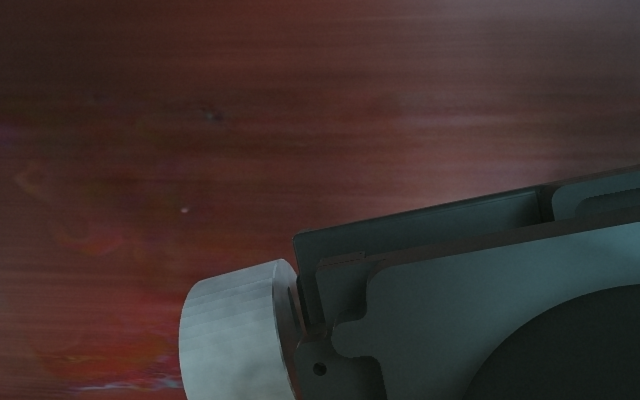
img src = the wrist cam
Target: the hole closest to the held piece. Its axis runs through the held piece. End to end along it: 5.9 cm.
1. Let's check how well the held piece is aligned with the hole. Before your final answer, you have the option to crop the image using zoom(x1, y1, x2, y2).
zoom(200, 180, 420, 400)
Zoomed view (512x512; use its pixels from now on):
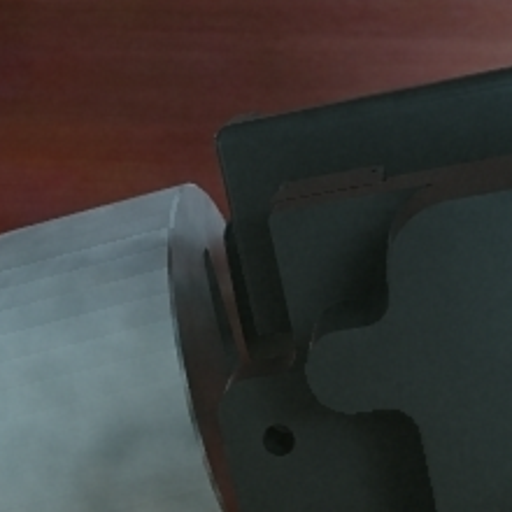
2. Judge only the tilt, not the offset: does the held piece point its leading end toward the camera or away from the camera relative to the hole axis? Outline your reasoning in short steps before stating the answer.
If it were straight, the held piece would be seen about 77° from end-on
It's seen about 86° from end-on
Its rear end leans 86 - 77 = 9° away from the camera, so its leading end points toward the camera
=> toward
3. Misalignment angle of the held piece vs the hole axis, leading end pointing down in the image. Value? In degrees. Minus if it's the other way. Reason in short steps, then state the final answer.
Leading end at x=239, y=316
10 mm back along its center line: x=293, y=304
If it were straight, that would be at x=293, y=303
The difference has a component of 0.8 px down in the image
At about 5.82 px/mm, that's 0.8 / 5.82 = 0.1 mm
Its rear end leans asin(0.1 / 10) = 1° that way, so its leading end points up in the image
=> -1
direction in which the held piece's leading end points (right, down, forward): [-0.98, 0.22, -0.04]
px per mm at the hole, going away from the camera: 1.3
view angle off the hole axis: 77°
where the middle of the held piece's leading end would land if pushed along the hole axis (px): x=224, y=320
